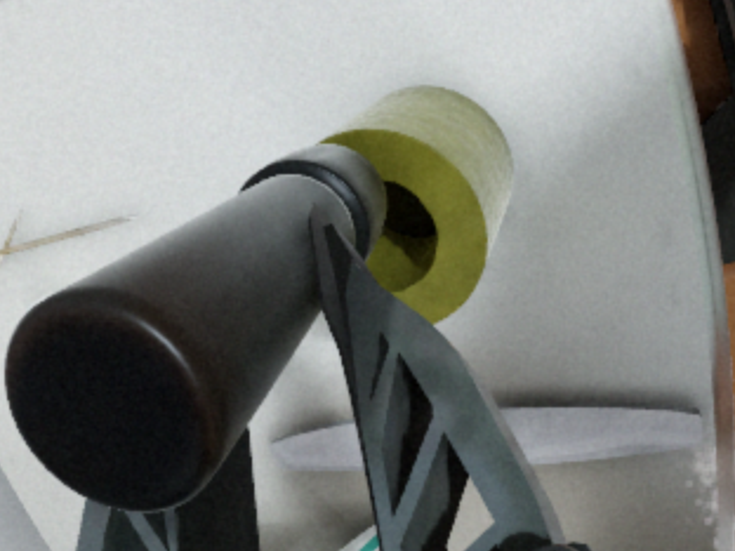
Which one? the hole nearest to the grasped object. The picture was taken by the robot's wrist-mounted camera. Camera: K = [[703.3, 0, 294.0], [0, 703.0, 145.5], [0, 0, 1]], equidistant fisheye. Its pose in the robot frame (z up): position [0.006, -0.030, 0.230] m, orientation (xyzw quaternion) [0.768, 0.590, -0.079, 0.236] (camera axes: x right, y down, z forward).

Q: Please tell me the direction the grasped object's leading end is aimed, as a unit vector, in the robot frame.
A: [0.12, -0.21, -0.97]

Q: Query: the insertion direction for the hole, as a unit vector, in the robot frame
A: [0.00, 0.00, -1.00]

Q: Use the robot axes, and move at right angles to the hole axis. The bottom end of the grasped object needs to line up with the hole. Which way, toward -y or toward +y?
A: +y

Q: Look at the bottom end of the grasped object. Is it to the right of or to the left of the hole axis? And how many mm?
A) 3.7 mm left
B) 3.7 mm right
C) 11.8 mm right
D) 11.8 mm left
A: D

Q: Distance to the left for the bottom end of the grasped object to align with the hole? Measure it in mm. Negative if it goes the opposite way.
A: -11.8

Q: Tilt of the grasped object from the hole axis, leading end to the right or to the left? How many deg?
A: left, 9.2 degrees

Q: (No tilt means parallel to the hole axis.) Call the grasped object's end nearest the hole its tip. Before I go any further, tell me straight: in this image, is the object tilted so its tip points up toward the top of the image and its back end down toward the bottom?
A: No

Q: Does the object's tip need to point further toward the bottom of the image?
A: No

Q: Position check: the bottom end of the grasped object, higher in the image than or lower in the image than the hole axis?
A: higher

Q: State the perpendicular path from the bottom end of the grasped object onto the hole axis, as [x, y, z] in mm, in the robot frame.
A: [13.3, 8.0, 0.0]

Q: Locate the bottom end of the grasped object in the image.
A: x=329, y=202

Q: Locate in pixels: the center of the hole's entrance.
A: x=376, y=237

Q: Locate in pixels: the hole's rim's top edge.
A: x=379, y=178

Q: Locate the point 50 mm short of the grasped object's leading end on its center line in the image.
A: x=278, y=249

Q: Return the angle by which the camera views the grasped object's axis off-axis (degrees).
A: 15.5 degrees

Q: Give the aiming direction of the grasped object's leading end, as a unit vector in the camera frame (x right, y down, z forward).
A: [0.24, -0.11, 0.96]

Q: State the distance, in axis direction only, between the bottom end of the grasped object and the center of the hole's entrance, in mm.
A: 4.9 mm

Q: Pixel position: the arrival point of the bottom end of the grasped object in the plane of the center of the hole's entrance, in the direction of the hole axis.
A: x=335, y=195

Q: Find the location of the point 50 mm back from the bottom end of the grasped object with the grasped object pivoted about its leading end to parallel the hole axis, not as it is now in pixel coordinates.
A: x=239, y=286
